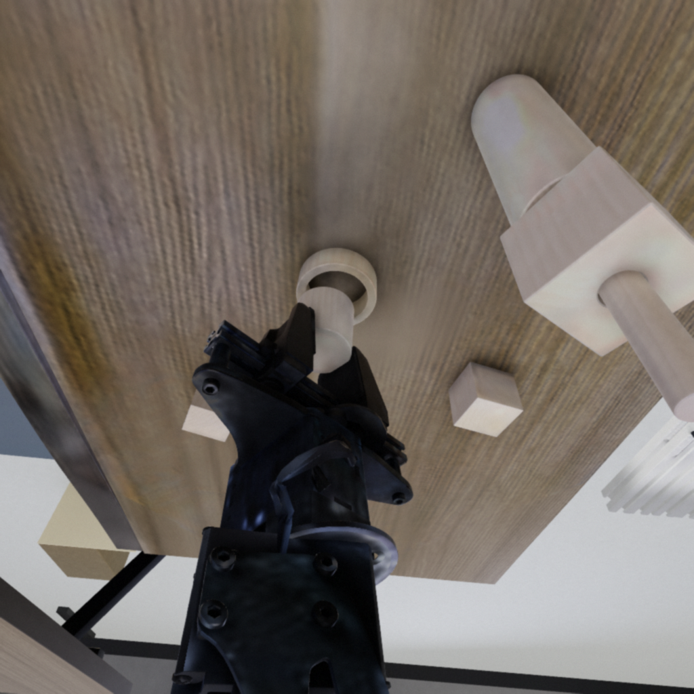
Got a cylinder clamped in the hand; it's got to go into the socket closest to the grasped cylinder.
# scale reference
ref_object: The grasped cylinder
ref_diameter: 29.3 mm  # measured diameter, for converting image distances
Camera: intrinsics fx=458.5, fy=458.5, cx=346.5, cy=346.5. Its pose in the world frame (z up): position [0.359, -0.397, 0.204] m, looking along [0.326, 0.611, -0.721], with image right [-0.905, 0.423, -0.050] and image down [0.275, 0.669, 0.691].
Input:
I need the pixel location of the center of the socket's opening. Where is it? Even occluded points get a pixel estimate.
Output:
(336, 297)

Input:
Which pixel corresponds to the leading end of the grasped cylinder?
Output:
(325, 310)

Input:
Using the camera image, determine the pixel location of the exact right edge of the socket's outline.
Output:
(367, 301)

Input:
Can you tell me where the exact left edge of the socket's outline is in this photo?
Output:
(304, 293)

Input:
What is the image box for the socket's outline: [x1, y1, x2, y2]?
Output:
[304, 271, 367, 322]

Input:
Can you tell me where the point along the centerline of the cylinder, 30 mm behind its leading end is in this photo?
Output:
(319, 350)

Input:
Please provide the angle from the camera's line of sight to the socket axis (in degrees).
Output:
38°

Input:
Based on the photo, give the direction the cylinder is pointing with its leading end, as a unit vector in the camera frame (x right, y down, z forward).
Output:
[0.05, -0.68, 0.73]

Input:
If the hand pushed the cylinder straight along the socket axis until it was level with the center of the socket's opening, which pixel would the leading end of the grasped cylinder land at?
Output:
(326, 299)

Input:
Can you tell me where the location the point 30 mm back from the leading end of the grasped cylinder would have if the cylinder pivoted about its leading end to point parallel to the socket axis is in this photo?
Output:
(319, 351)

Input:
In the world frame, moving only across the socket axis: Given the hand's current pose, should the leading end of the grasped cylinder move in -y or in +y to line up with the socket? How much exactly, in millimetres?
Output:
+y, 0.8 mm

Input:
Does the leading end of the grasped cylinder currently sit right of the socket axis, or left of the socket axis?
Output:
left

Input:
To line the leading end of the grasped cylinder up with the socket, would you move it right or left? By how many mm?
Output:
right, 4.7 mm

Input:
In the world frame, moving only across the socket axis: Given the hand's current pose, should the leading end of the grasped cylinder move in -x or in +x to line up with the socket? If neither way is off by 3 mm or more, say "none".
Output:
-x

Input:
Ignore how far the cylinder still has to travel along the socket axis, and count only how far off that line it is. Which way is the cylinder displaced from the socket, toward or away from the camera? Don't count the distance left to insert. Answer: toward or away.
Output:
away

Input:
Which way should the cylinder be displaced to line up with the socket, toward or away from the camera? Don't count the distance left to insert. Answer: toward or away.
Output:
toward

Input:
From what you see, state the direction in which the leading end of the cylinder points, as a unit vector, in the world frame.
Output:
[0.00, 0.01, -1.00]

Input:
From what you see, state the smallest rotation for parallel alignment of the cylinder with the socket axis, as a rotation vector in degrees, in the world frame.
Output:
[-1, 0, 0]
